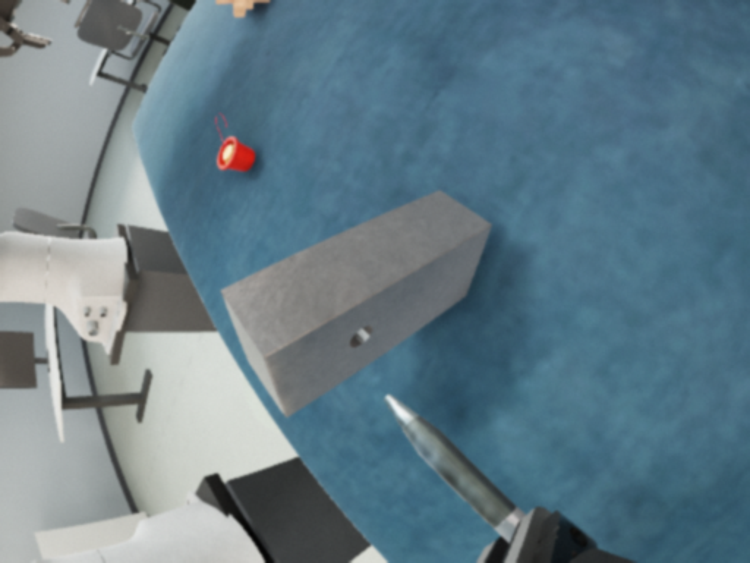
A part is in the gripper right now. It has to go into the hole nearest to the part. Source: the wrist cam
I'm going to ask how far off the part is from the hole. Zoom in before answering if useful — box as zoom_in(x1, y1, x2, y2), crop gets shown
zoom_in(290, 270, 490, 470)
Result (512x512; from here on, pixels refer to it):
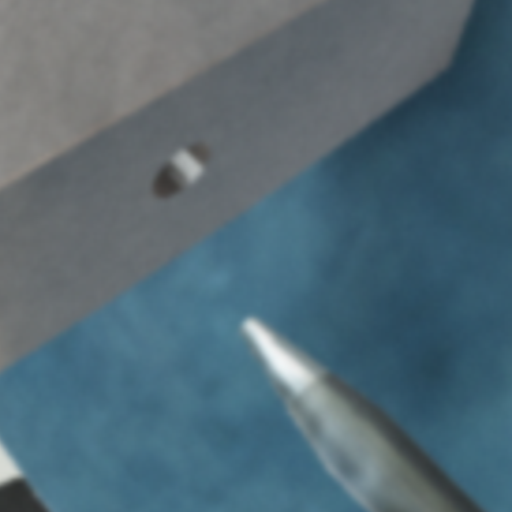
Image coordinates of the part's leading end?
[247, 324]
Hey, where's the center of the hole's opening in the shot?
[181, 171]
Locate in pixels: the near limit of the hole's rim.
[171, 158]
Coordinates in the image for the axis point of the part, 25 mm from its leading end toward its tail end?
[379, 463]
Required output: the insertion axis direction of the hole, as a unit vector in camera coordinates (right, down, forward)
[-0.64, -0.59, 0.49]
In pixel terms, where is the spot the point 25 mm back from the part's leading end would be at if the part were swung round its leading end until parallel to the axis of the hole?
[381, 464]
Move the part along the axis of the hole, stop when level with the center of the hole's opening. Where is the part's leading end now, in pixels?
[133, 197]
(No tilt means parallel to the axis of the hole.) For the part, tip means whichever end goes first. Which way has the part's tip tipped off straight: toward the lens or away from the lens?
Away from the lens, by 6°.
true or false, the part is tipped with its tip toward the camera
false
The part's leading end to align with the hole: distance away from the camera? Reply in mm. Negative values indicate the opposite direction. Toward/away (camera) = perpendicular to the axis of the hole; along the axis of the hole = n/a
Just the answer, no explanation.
+4
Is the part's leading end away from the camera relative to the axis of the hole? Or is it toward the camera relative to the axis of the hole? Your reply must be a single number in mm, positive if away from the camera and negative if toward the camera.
-4
